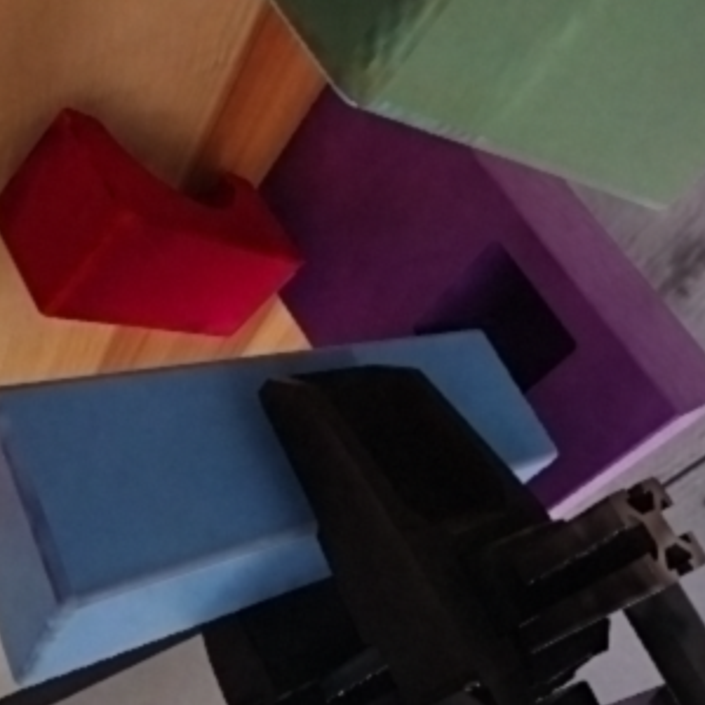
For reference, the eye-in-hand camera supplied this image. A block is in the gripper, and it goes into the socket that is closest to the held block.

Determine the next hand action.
Tilt the block's back end 10° toward the camera, pivoting on its leading end. Move the block 18 mm up in the image and 4 mm away from the camera. Then slide it straight in.
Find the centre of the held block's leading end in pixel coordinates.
[476, 429]
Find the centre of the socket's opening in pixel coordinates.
[489, 336]
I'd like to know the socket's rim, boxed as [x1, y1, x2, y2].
[410, 236, 579, 430]
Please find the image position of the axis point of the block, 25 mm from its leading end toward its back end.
[383, 452]
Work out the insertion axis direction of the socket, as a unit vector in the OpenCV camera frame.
[0.62, -0.15, 0.77]
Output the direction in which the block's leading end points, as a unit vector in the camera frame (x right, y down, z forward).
[0.74, -0.15, 0.66]
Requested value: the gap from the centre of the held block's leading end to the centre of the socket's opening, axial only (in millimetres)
20 mm
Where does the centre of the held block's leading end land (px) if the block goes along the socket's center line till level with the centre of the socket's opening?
[524, 414]
